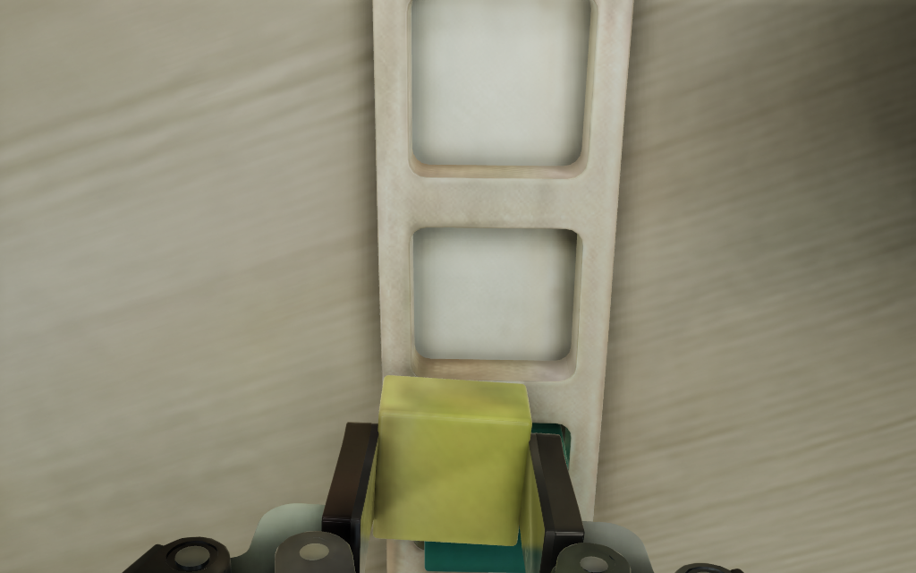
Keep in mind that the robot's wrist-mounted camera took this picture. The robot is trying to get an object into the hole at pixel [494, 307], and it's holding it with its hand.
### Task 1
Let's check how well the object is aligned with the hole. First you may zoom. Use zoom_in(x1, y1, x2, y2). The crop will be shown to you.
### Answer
zoom_in(210, 33, 750, 573)
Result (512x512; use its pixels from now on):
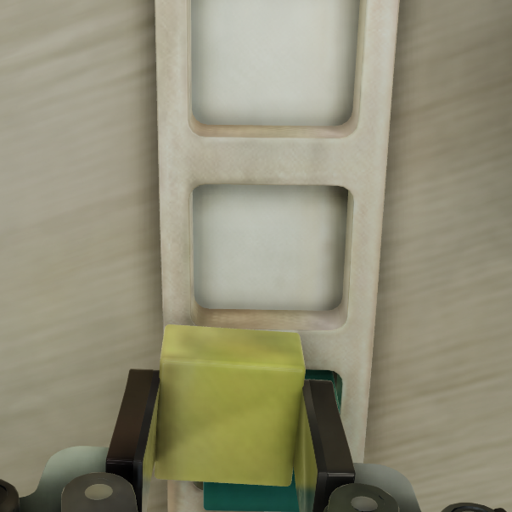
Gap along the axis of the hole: 16 mm
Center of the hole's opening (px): [270, 260]
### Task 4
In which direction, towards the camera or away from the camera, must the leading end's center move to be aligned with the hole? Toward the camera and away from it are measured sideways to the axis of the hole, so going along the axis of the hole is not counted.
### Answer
Towards
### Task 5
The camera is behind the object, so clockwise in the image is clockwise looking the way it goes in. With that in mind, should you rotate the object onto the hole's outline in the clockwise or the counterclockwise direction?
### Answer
Rotate it in the counterclockwise direction.
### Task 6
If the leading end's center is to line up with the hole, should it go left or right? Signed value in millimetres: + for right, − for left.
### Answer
11
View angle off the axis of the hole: 23°
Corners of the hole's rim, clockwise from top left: [188, 184], [356, 185], [346, 331], [190, 329]
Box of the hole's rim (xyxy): [188, 184, 356, 331]
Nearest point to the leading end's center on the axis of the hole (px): [272, 288]
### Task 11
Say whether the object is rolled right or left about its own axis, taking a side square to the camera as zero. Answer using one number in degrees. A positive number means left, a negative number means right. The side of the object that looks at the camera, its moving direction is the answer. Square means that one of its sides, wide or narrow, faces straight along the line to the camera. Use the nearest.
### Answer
-4
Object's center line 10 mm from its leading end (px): [227, 408]
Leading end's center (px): [227, 385]
